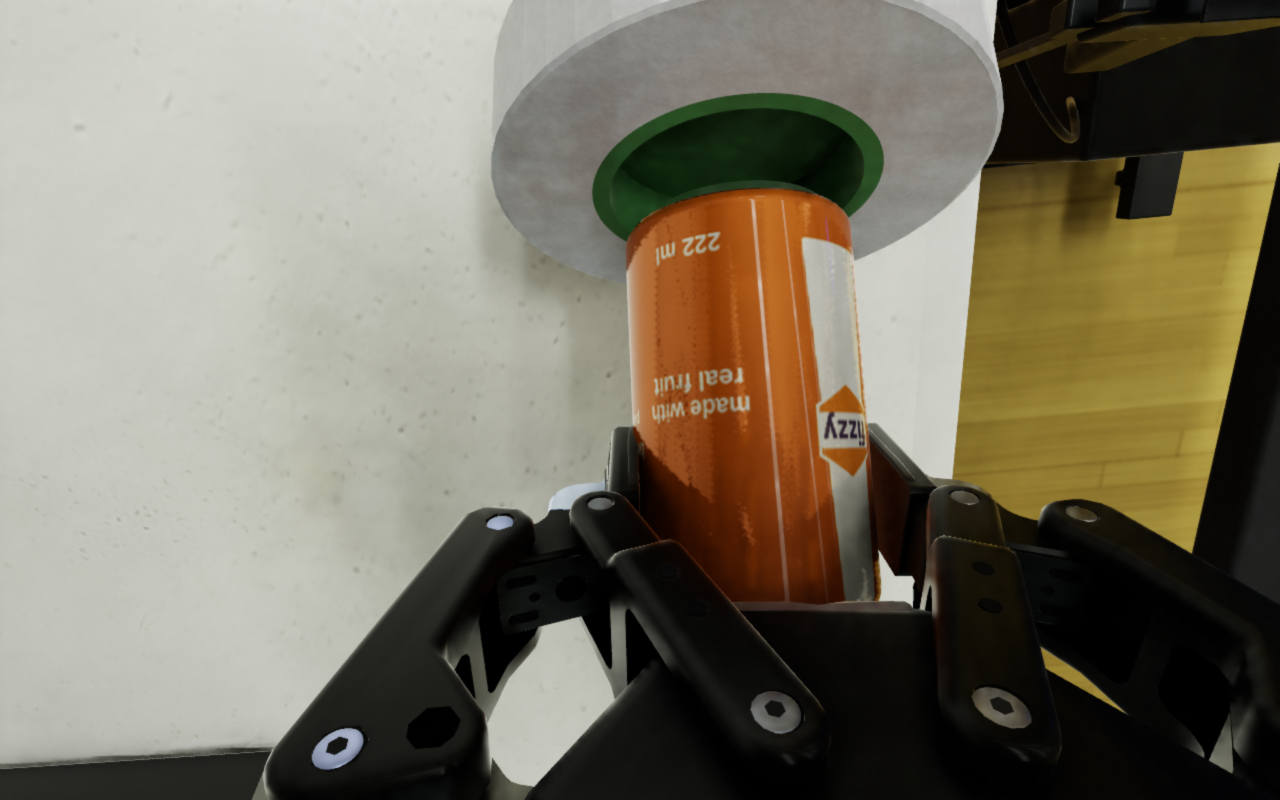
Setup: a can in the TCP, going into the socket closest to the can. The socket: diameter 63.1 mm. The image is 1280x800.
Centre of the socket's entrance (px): [733, 194]
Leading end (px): [733, 220]
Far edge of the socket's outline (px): [737, 252]
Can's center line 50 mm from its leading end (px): [745, 408]
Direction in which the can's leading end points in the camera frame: [-0.04, -0.99, 0.11]
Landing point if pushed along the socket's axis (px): [732, 208]
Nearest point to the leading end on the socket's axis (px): [734, 207]
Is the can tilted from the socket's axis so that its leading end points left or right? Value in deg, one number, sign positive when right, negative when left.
1
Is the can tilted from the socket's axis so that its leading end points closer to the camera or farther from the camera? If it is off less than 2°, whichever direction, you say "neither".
Closer
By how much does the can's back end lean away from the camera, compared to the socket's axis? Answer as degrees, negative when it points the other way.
8
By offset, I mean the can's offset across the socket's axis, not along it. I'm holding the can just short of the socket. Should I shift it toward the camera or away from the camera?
I should shift it toward the camera.
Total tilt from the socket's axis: 8°
